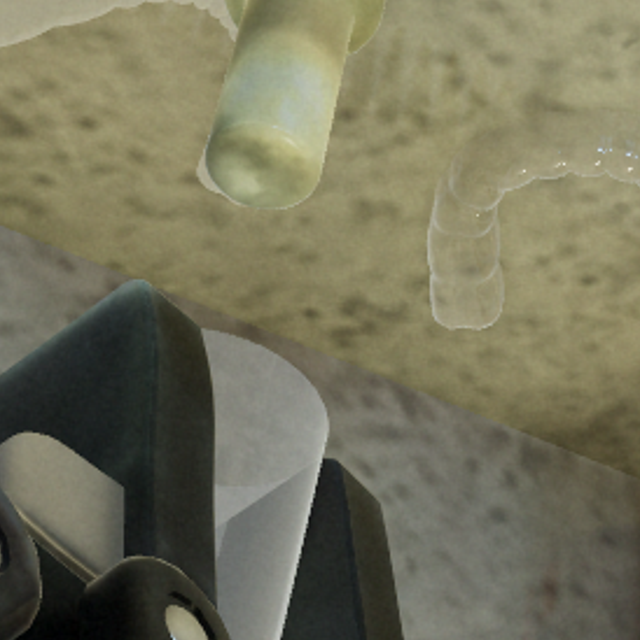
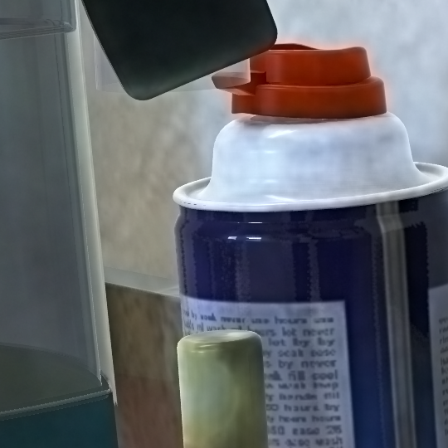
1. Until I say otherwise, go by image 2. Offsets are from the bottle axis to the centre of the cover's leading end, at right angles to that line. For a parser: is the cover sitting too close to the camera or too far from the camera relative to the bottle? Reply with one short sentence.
It is too close to the camera.
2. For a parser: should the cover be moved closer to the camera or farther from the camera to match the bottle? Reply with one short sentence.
It should be moved farther from the camera.
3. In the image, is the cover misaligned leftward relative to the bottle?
Yes
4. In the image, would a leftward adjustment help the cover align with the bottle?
No
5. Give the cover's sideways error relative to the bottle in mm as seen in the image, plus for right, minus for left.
-3 mm
